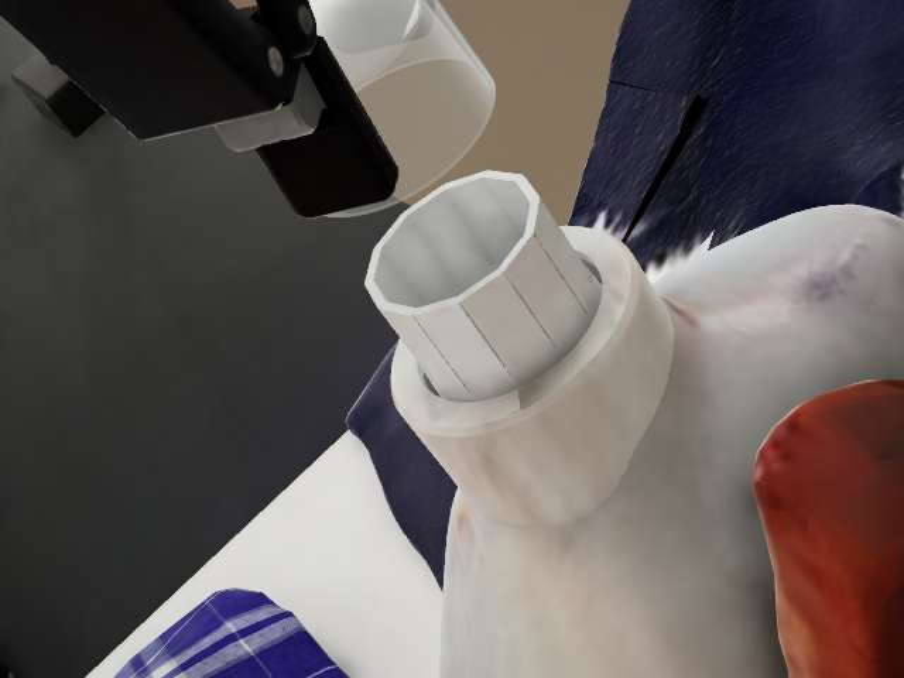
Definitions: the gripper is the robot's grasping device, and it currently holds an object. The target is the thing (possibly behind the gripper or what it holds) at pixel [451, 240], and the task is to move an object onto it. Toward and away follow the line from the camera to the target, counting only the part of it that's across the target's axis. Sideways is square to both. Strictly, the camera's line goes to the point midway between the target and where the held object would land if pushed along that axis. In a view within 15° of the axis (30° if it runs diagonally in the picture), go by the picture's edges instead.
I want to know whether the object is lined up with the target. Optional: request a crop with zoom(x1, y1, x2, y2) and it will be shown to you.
zoom(190, 0, 590, 400)
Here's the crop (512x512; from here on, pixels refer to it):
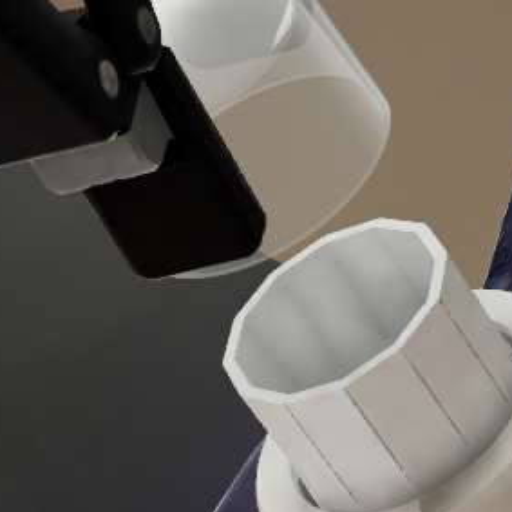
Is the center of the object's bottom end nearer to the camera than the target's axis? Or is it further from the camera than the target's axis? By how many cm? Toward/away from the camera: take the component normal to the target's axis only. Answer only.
Further, 1.40 cm
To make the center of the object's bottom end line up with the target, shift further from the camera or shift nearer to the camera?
Nearer
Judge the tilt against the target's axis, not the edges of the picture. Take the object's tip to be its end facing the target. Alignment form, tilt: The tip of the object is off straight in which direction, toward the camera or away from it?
The tip is off straight by 2° away from the camera.
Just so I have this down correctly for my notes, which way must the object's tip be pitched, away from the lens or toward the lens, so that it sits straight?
Toward
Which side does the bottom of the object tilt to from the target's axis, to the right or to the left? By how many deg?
Left, 1°
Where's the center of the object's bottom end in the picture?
(258, 173)
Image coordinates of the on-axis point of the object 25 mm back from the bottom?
(180, 55)
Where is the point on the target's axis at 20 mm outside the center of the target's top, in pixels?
(270, 217)
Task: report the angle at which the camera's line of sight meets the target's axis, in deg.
57°
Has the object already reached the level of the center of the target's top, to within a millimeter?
No
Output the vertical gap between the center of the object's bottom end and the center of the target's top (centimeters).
1.94 cm
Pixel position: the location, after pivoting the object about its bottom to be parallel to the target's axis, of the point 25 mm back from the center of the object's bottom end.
(176, 54)
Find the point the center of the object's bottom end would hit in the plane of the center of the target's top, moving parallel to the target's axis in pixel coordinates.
(319, 260)
